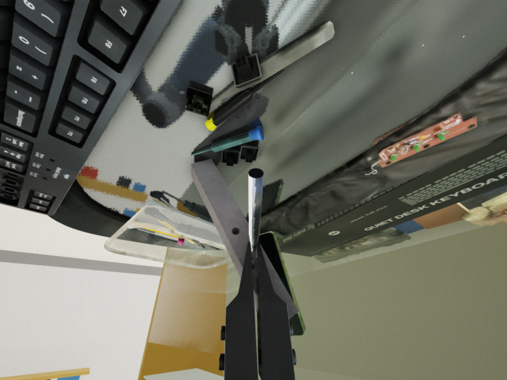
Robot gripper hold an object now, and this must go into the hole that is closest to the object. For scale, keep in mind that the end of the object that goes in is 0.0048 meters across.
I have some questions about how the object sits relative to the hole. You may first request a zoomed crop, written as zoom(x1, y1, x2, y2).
zoom(210, 200, 310, 300)
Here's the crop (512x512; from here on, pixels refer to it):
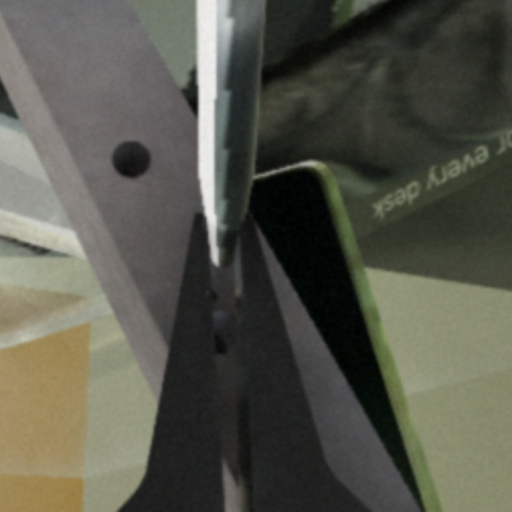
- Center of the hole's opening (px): (223, 332)
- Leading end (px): (224, 256)
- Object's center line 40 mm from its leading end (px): (229, 50)
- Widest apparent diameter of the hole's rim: 45 px
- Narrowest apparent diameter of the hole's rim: 41 px
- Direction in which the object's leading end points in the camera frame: [-0.01, 0.70, 0.71]
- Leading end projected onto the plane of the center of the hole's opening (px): (187, 312)
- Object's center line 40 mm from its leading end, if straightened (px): (316, 115)
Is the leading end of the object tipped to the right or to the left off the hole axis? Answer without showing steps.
Right
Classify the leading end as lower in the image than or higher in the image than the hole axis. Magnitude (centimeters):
Higher, 0.2 cm
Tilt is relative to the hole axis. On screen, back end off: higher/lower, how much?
Higher, 9°
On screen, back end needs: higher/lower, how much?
Lower, 9°
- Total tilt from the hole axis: 14°
